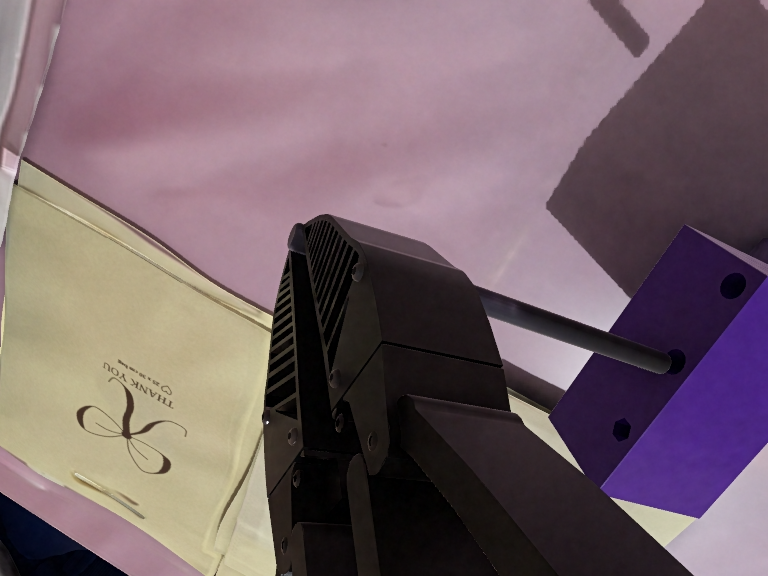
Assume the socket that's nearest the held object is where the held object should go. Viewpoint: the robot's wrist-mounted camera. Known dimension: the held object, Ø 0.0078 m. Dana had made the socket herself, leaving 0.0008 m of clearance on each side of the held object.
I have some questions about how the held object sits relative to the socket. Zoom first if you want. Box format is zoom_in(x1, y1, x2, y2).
zoom_in(590, 320, 700, 430)
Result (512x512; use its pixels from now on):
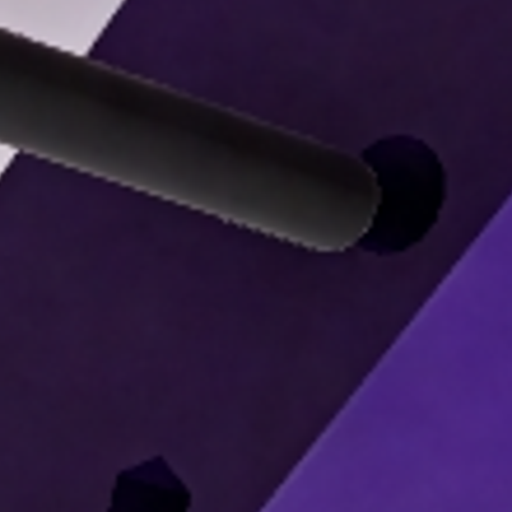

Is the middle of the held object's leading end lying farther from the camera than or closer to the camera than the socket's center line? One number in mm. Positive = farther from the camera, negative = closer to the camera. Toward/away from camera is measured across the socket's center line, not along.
-1.3

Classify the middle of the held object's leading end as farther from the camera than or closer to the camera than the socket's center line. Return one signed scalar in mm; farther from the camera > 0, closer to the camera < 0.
-1.3

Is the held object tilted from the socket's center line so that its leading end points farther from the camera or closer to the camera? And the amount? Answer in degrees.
0°

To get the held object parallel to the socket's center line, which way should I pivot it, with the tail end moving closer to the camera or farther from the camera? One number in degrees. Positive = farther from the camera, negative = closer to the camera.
0

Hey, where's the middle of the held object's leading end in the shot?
(341, 203)

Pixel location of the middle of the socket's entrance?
(392, 194)

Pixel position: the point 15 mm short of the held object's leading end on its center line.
(197, 154)

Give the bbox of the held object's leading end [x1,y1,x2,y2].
[299, 152, 385, 255]

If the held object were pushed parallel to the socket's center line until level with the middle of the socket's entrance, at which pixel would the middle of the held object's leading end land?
(395, 223)
